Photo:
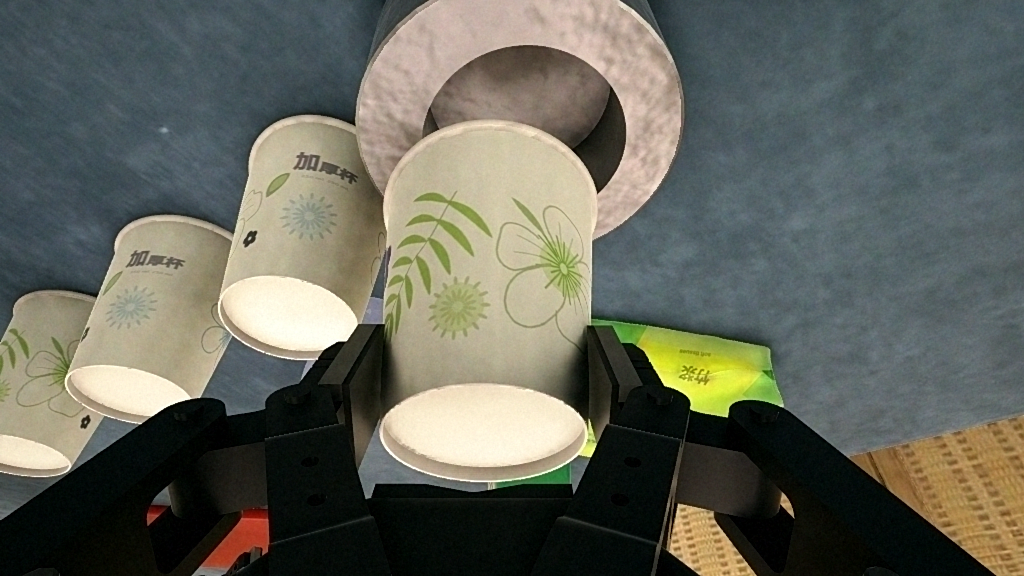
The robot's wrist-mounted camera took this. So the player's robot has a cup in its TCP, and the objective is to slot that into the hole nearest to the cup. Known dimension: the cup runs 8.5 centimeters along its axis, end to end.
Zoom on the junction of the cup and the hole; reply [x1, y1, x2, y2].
[170, 0, 740, 570]
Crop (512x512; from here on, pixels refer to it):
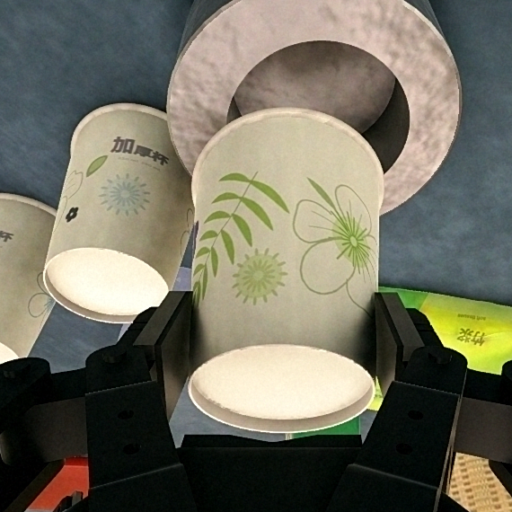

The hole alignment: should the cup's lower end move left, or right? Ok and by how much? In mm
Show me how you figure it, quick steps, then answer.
Leading end at (285, 190), hole at (314, 132)
Gap along the axis ≈ 25.1 mm
Pushed straight in, it lands at (285, 151)
Its miss has a component of 30.3 px left
Scale that way ≈ 2.41 px/mm
Offset = 30.3 / 2.41 = 12.6 mm
Final answer: right, 12.6 mm

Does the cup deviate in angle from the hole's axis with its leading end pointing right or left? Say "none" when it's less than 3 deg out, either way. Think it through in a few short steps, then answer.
Leading end at (285, 190)
50 mm back along its center line: (282, 293)
If it were straight, that would be at (286, 293)
The difference has a component of 4.0 px left
At about 3.08 px/mm, that's 4.0 / 3.08 = 1.3 mm
Its back end leans asin(1.3 / 50) = 1° that way, so its leading end points right
Final answer: none

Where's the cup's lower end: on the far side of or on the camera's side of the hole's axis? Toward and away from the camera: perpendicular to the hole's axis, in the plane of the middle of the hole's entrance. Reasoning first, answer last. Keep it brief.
Leading end at (285, 190), hole at (314, 132)
Gap along the axis ≈ 25.1 mm
Pushed straight in, it lands at (285, 151)
Its miss has a component of 17.6 px away from the camera
Scale that way ≈ 2.0 px/mm
Offset = 17.6 / 2.0 = 8.8 mm
Final answer: far side

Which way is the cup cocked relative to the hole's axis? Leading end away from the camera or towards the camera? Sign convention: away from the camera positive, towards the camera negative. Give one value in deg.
0

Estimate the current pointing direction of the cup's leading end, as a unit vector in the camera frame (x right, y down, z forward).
[-0.01, -0.75, 0.66]
